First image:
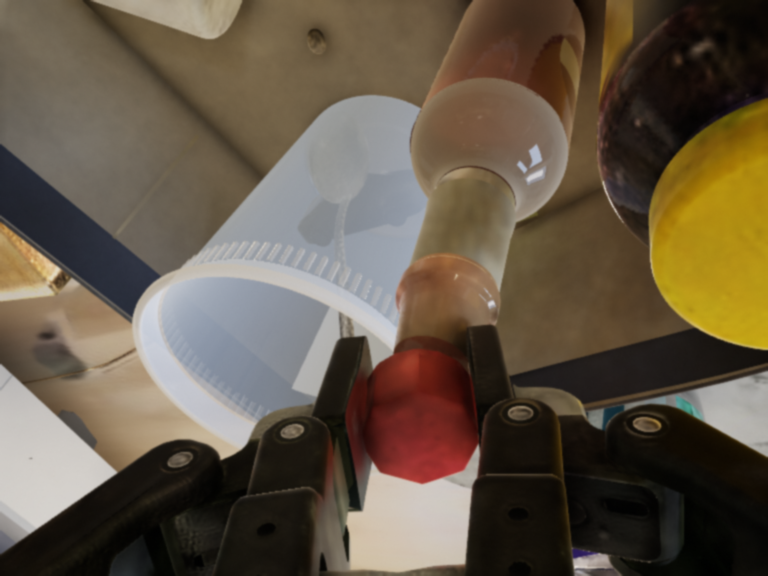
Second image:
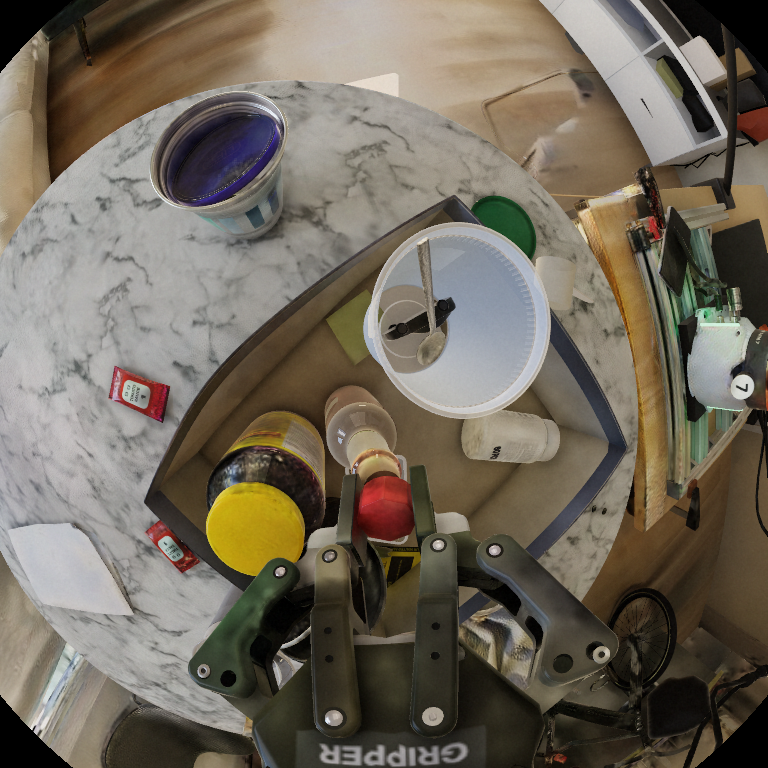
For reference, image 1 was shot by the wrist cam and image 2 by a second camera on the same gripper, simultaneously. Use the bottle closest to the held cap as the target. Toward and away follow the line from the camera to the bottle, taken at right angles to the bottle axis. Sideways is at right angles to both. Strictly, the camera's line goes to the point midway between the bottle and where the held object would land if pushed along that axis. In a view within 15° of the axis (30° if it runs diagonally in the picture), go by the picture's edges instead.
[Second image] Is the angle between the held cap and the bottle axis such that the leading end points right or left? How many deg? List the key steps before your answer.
Leading end at (387, 498)
10 mm back along its center line: (387, 513)
If it were straight, that would be at (392, 508)
The difference has a component of 6.8 px left
At about 2.45 px/mm, that's 6.8 / 2.45 = 2.8 mm
Its tail end leans asin(2.8 / 10) = 16° that way, so its leading end points right
Answer: 16° right
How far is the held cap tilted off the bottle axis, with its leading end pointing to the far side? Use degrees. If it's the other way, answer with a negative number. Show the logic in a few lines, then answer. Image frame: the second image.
Leading end at (387, 498)
10 mm back along its center line: (387, 513)
If it were straight, that would be at (392, 508)
The difference has a component of 3.6 px to the far side
At about 2.07 px/mm, that's 3.6 / 2.07 = 1.7 mm
Its tail end leans asin(1.7 / 10) = 10° that way, so its leading end points to the near side
Answer: -10
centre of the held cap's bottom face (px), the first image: (419, 394)
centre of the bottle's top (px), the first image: (431, 362)
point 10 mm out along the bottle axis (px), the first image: (421, 397)
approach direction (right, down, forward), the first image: [0.26, -0.68, 0.68]
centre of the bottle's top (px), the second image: (382, 488)
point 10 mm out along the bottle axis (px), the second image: (386, 497)
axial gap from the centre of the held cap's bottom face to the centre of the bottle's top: 9.6 mm
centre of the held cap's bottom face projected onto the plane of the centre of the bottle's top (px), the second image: (383, 489)
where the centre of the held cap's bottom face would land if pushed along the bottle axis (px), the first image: (428, 361)
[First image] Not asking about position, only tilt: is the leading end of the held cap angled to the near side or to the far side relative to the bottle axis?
far side
